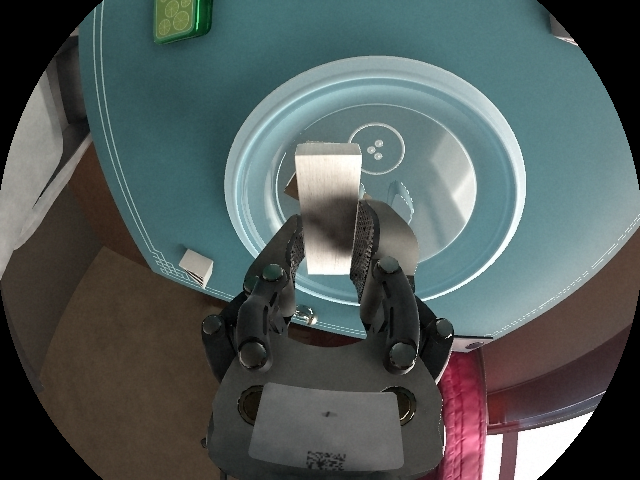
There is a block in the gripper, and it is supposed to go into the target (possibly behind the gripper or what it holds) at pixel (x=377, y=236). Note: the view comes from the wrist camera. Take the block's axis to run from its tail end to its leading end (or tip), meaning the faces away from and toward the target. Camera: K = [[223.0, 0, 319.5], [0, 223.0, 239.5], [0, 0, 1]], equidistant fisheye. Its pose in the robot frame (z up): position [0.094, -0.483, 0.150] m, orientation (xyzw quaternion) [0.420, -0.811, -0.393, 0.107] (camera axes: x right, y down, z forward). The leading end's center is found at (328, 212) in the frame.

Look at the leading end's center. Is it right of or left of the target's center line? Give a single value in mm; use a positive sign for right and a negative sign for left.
-33
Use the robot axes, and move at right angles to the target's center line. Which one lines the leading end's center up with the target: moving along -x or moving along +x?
-x
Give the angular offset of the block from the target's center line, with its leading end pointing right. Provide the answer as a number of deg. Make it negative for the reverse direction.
-7
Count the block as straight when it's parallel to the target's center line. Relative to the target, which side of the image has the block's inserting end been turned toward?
Left
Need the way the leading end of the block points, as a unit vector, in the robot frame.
[0.08, 0.11, -0.99]
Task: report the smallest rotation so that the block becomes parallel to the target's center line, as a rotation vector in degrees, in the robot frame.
[-6, 4, 0]
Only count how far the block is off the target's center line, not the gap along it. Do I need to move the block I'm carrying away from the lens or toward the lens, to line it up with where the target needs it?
I need to move it away from the lens.
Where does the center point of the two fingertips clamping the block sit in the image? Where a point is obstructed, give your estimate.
(328, 218)
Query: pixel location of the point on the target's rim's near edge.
(395, 77)
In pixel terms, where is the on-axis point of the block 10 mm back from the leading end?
(328, 223)
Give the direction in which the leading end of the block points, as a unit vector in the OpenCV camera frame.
[0.03, -0.73, 0.68]
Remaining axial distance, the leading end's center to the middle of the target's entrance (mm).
10 mm
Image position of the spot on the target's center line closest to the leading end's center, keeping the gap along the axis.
(378, 247)
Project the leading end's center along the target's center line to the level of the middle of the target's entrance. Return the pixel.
(330, 203)
